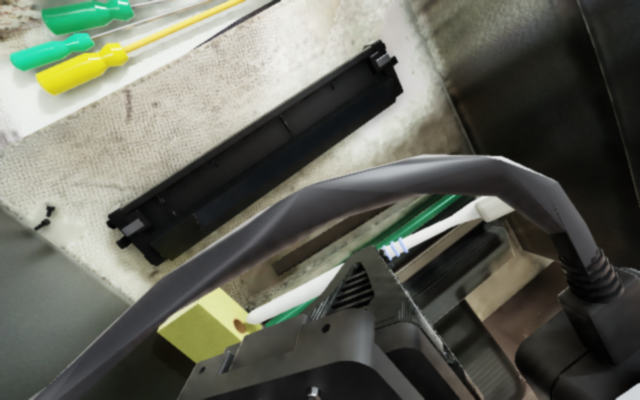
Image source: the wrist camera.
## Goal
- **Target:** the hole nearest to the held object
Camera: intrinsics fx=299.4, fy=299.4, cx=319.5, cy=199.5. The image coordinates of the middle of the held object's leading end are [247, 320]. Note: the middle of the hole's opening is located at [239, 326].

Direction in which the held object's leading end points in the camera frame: [-0.80, 0.49, 0.34]
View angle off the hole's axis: 46°
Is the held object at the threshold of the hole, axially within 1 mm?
No
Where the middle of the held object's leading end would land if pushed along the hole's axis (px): [240, 325]
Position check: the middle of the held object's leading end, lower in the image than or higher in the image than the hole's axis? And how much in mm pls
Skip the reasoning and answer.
Higher, 0.1 mm
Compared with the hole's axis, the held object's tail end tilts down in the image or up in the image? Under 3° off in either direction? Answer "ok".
Down
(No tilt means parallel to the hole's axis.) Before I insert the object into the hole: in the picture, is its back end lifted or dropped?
Dropped
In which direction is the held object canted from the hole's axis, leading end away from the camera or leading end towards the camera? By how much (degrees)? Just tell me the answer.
0°
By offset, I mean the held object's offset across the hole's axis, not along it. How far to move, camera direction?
1.6 mm toward the camera.
